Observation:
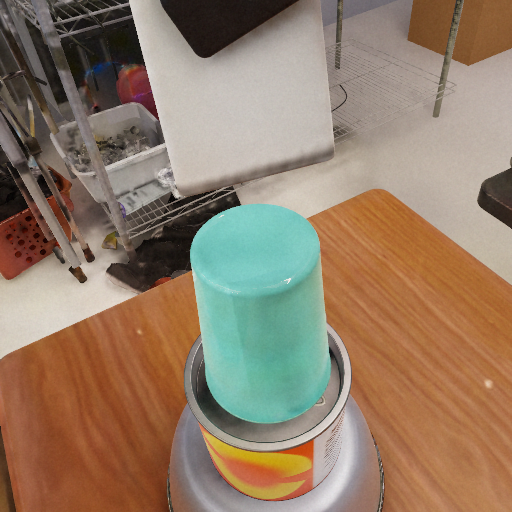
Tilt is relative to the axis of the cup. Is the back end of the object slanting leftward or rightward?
It slants leftward.
